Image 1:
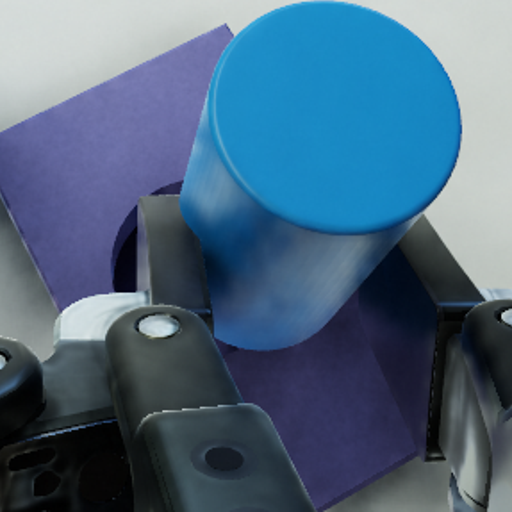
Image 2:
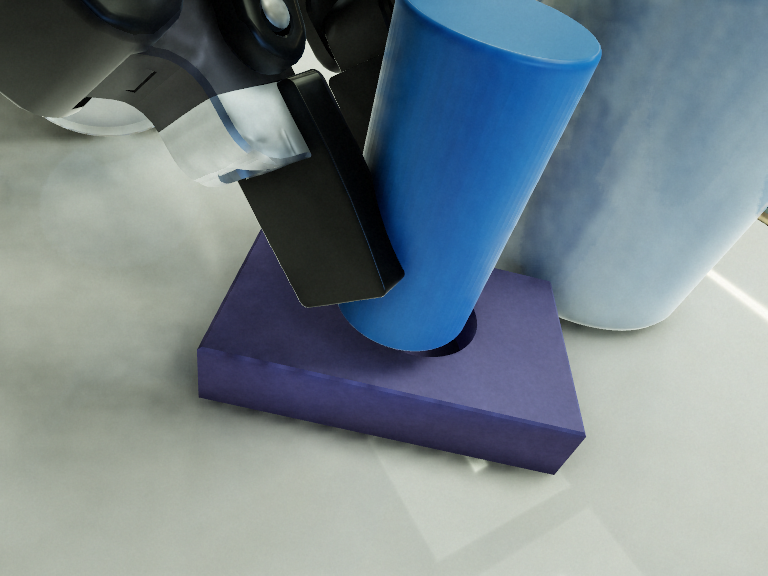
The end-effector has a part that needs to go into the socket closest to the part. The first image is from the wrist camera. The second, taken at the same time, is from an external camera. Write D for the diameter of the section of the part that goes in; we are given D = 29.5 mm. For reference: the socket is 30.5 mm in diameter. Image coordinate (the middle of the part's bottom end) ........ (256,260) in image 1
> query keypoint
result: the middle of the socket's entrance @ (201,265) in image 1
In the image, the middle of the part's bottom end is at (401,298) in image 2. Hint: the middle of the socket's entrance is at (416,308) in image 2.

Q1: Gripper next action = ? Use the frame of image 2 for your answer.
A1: Tilt the part's top 4° away from the camera, pivoting on its lower end. Shift the part 3.9 mm right and 7.7 mm away from the camera. Then guide it straight in.

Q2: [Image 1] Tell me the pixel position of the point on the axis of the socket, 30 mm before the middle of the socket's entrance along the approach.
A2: (210,215)

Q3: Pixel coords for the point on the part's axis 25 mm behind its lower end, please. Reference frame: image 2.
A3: (433,208)

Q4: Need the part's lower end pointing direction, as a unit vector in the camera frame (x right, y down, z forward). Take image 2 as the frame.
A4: [-0.21, 0.69, 0.70]

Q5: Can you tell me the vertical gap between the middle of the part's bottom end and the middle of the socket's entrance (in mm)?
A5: 7.9 mm

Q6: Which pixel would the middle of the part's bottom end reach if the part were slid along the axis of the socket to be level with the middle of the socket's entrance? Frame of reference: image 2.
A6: (393,323)

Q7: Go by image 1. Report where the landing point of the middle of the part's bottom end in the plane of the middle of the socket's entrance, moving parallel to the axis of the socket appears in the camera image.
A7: (252,271)

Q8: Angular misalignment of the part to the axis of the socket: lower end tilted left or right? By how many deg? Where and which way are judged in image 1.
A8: left, 3°

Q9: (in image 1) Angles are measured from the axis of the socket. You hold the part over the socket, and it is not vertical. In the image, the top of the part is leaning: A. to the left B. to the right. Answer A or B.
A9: B

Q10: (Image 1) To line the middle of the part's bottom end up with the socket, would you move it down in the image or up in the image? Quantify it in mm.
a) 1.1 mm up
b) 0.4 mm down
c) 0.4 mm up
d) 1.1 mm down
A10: a

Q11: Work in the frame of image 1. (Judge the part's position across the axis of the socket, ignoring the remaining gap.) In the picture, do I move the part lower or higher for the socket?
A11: Move it higher in the picture.

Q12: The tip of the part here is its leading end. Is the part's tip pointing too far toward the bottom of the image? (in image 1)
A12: Yes

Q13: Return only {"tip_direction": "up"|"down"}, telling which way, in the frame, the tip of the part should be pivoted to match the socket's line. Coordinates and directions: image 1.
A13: {"tip_direction": "up"}
